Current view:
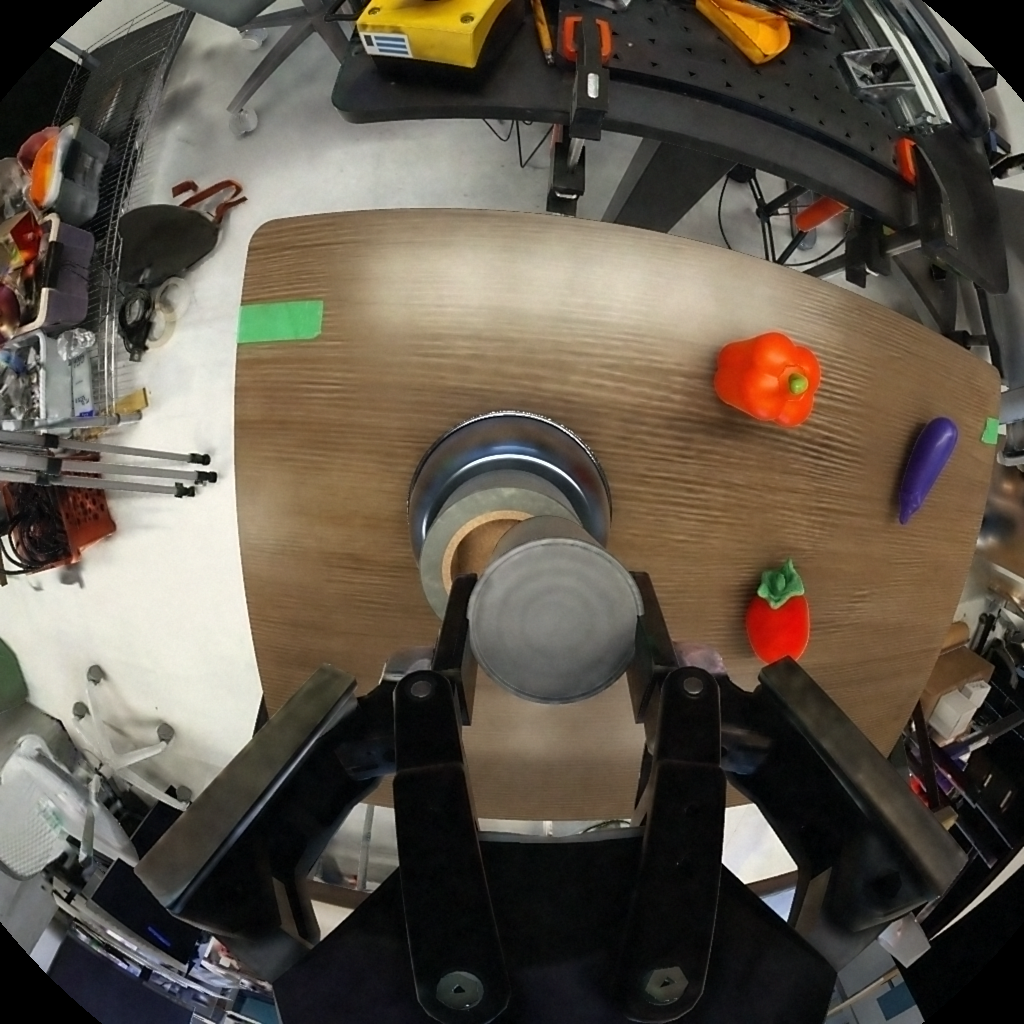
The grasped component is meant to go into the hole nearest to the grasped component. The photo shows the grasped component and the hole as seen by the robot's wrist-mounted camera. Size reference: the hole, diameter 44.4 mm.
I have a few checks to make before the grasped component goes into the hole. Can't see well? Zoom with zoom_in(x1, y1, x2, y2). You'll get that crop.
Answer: zoom_in(420, 460, 720, 760)
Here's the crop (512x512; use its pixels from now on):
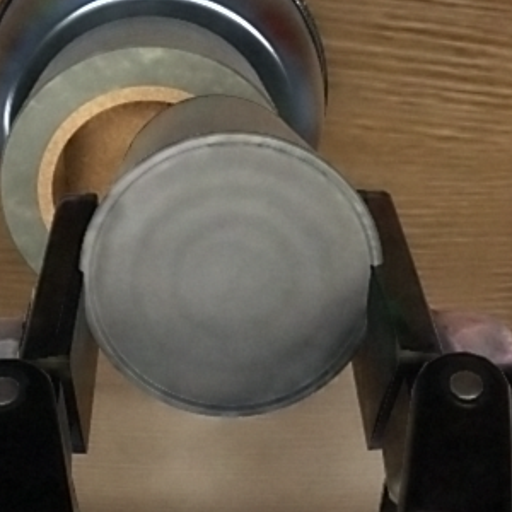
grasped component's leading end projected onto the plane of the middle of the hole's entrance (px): (213, 180)
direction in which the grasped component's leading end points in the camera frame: [0.04, -0.07, 1.00]
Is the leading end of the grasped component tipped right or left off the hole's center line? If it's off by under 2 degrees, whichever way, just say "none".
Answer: none
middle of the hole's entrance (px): (148, 194)
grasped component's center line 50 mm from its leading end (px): (227, 256)
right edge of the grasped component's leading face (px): (312, 181)
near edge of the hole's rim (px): (138, 100)
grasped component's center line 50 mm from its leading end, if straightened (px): (239, 307)
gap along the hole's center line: 6.5 mm
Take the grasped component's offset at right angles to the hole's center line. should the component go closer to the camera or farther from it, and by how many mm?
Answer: farther from the camera, 1.8 mm
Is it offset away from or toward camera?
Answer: Toward
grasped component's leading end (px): (215, 191)
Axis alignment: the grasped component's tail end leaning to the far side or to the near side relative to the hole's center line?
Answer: near side
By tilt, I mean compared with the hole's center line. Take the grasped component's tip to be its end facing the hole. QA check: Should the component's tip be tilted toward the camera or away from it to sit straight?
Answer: The tip should be tilted 10° toward the camera.
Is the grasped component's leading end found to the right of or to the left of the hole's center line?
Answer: right
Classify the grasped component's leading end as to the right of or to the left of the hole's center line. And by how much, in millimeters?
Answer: right, 15.0 mm
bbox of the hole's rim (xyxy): [52, 100, 245, 279]
